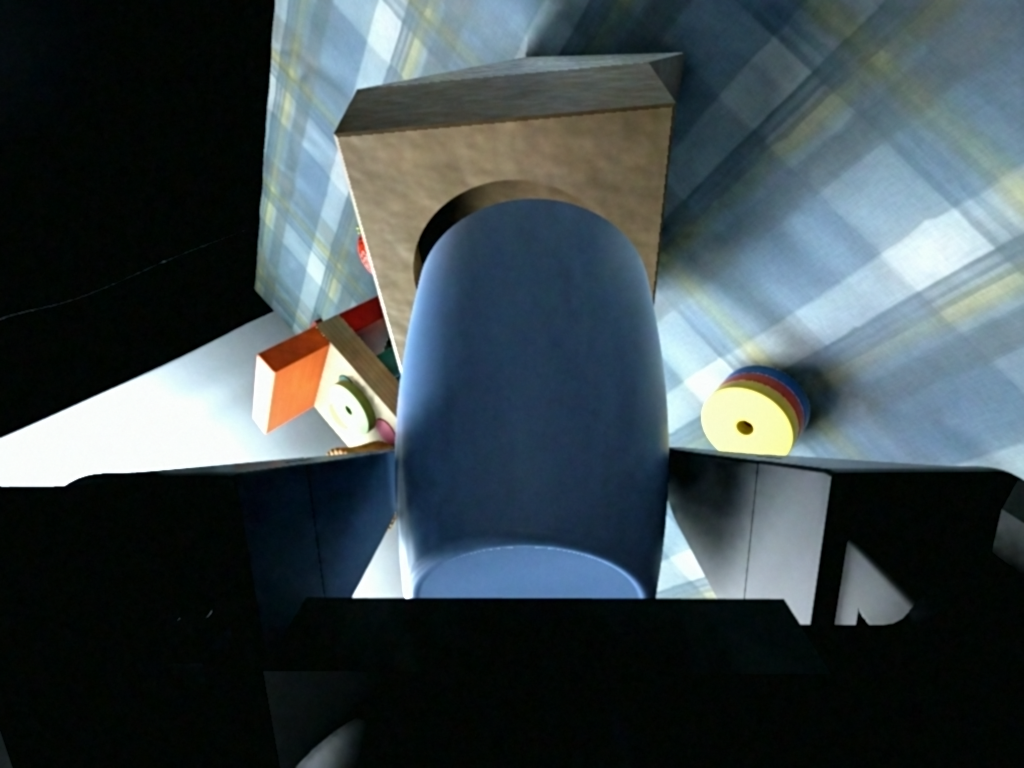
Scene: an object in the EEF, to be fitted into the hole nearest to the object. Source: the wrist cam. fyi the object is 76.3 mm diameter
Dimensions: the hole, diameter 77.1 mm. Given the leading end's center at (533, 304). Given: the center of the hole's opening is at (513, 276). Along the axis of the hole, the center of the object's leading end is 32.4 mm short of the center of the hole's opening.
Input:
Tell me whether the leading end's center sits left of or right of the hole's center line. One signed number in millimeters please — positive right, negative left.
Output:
6.3

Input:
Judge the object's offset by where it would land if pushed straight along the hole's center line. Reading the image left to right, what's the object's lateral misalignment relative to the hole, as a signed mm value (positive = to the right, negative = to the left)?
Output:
+6.3 mm

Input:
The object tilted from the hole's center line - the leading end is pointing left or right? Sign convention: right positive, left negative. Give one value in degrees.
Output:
3

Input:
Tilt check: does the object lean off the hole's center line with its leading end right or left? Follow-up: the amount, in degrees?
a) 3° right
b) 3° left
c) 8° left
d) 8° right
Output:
a

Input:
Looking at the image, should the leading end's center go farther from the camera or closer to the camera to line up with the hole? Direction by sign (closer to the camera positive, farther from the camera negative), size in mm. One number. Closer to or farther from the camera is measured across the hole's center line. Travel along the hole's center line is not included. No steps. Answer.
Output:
-9.2

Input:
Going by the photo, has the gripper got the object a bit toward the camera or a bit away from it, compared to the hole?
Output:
A bit toward the camera, 9.2 mm.
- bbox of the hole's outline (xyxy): [413, 180, 613, 351]
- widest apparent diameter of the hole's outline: 200 px
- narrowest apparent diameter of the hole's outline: 172 px
